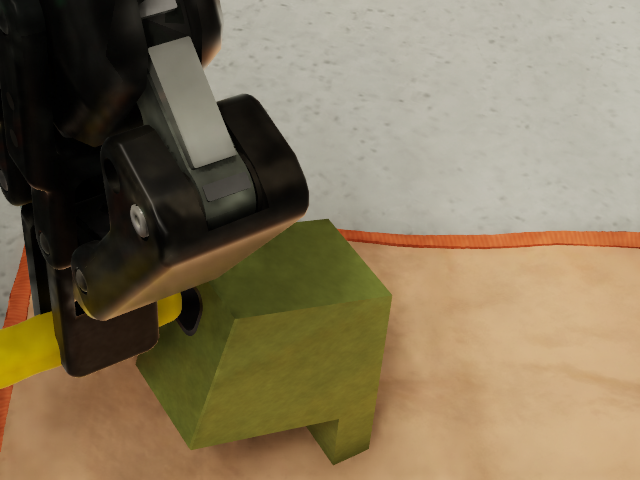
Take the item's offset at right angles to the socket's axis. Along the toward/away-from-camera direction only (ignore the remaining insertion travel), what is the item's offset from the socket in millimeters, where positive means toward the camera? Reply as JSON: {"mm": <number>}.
{"mm": 2.9}

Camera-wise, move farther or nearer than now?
Farther

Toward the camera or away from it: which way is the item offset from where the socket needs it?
Toward

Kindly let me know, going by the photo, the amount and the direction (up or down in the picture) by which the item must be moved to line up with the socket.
Down, 2.9 mm

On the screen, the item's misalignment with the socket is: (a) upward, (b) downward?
(a) upward

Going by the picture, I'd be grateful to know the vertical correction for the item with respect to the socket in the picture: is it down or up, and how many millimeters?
Down, 2.9 mm

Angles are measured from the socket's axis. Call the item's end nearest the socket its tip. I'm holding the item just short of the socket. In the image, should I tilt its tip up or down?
Down

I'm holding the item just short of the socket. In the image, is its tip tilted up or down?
Up

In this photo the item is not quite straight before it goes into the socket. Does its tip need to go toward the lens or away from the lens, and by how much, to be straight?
Away from the lens, 11.3°
